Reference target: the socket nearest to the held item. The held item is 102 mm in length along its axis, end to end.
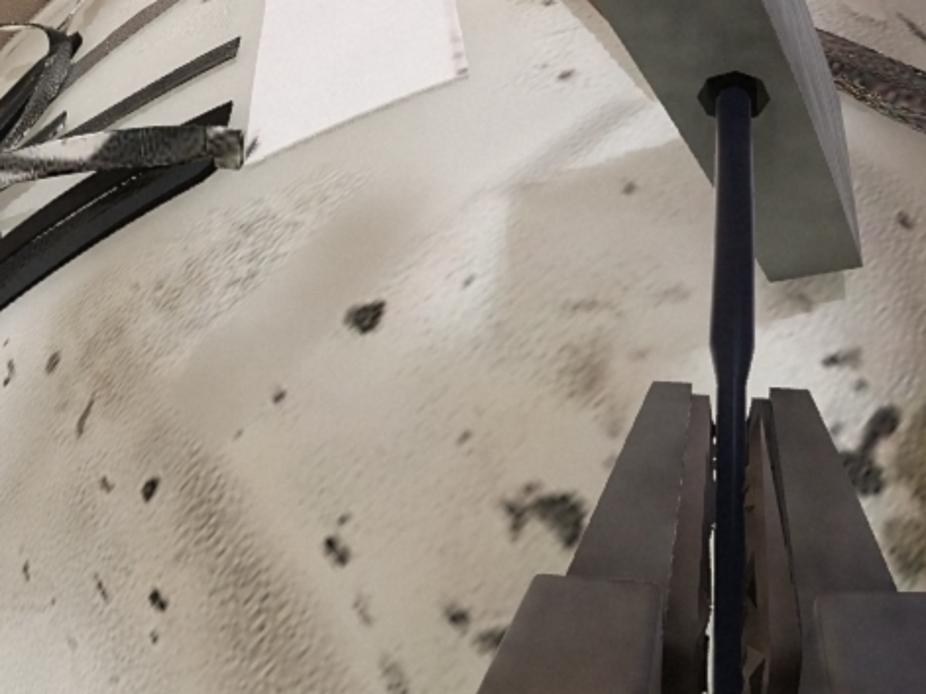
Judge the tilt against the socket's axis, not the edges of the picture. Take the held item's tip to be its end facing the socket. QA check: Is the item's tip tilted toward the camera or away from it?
The tip is tilted 7° away from the camera.

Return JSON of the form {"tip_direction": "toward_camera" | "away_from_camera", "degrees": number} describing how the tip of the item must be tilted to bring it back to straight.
{"tip_direction": "toward_camera", "degrees": 7}

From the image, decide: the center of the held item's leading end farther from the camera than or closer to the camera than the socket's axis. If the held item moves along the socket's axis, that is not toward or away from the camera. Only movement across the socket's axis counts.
closer
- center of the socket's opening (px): [733, 97]
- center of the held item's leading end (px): [733, 100]
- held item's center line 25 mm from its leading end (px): [734, 211]
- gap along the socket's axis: 2.4 mm
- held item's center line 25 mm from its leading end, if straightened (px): [735, 227]
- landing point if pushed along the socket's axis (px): [733, 89]
